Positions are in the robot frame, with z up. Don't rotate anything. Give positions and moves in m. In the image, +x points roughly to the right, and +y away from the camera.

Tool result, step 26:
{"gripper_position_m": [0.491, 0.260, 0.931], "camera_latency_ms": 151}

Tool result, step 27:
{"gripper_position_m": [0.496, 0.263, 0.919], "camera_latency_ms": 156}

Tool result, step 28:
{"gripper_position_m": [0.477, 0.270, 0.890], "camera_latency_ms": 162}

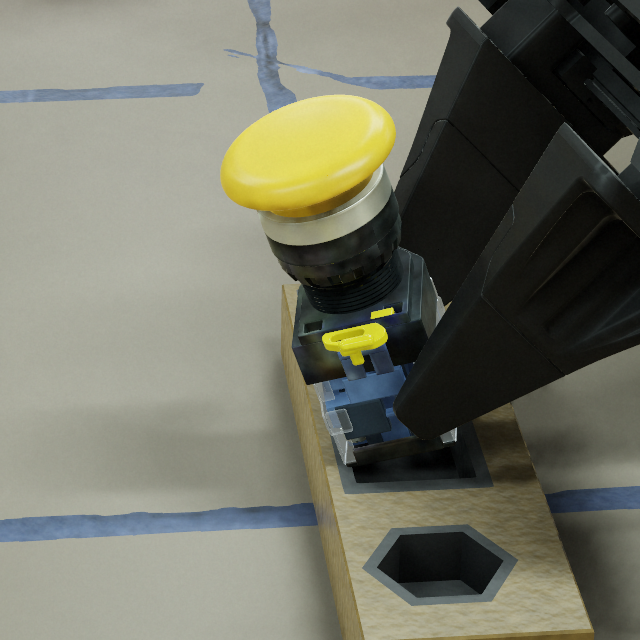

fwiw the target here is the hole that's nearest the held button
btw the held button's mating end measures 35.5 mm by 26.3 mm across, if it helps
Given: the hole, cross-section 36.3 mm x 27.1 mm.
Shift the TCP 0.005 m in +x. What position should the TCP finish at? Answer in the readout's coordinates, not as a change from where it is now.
[0.482, 0.270, 0.890]

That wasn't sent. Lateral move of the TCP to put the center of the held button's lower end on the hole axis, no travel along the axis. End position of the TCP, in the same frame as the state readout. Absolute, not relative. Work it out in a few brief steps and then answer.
Now at [0.477, 0.270, 0.890]
Move by [0.000, -0.001, 0.000]
x: 0.477 + 0.000 = 0.477
y: 0.270 - 0.001 = 0.269
z: 0.890 + 0.000 = 0.890
Final answer: [0.477, 0.269, 0.890]

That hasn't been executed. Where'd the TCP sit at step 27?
[0.496, 0.263, 0.919]
